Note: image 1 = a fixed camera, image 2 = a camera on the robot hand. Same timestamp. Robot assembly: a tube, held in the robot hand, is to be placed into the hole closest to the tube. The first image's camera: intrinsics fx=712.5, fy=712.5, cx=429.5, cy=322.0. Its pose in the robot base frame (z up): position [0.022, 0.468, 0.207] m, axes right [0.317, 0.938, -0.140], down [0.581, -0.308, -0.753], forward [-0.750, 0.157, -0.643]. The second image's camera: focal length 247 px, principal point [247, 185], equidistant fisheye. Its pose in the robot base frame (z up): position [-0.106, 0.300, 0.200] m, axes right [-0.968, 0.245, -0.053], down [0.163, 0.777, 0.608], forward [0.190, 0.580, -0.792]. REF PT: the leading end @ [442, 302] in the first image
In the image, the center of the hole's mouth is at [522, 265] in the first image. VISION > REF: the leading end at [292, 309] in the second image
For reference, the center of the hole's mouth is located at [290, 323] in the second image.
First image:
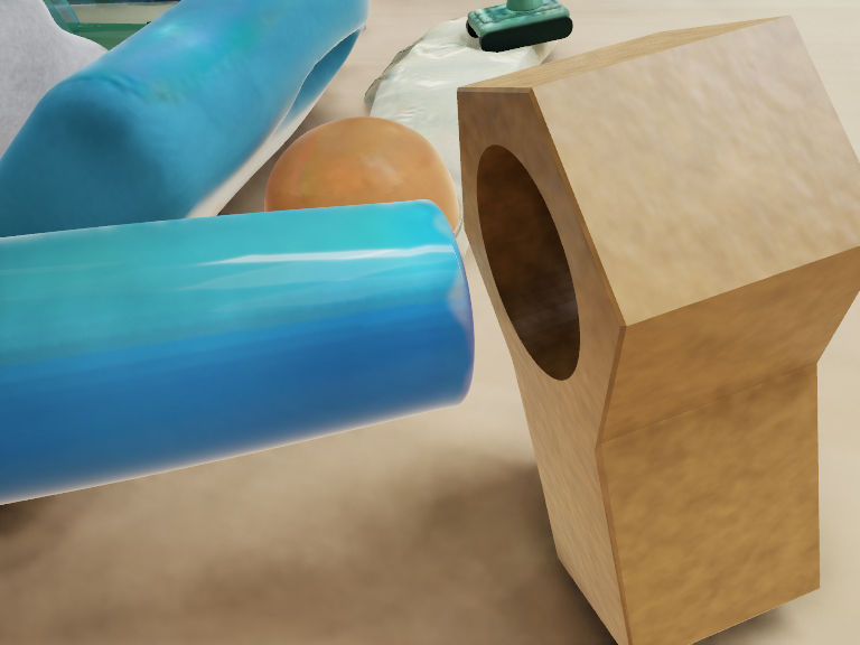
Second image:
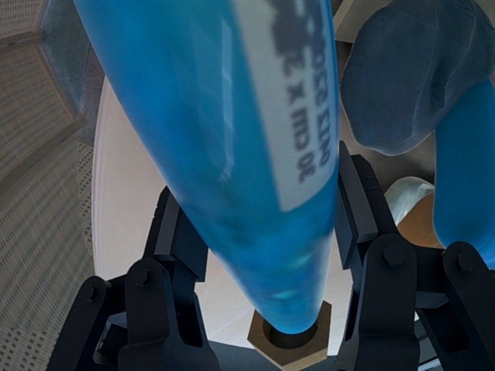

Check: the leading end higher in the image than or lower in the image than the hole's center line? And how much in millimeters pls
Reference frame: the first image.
lower, 2.3 mm
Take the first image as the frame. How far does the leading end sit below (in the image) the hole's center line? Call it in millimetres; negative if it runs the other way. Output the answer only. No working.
2.3
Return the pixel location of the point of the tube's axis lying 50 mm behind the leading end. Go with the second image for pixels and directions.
[288, 291]
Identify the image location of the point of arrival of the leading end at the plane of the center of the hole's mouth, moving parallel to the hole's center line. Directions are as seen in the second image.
[294, 316]
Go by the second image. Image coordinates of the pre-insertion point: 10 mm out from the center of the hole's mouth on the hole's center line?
[288, 319]
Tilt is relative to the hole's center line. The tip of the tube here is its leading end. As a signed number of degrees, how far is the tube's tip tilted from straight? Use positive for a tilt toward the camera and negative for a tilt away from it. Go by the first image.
-5°
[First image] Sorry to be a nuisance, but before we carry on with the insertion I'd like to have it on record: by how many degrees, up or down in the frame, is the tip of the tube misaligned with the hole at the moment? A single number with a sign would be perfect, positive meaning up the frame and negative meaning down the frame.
-9°
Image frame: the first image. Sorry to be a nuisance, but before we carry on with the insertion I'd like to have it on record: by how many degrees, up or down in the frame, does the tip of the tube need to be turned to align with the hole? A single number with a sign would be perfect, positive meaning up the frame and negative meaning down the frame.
+9°
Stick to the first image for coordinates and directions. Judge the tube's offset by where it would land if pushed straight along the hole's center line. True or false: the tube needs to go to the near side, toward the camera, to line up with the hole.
True
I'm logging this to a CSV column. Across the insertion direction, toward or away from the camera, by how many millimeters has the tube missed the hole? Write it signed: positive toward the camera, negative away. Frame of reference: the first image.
-7.3
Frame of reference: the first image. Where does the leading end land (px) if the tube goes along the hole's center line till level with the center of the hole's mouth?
[515, 278]
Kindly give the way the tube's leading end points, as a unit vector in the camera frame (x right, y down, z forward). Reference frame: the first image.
[0.96, -0.15, 0.24]
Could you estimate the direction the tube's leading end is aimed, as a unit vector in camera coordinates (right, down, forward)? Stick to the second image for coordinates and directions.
[0.22, 0.67, 0.71]
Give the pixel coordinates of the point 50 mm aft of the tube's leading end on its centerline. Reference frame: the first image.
[192, 341]
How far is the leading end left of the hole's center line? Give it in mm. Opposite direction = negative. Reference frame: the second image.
-5.5
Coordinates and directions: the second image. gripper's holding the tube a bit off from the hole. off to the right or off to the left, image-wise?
to the right
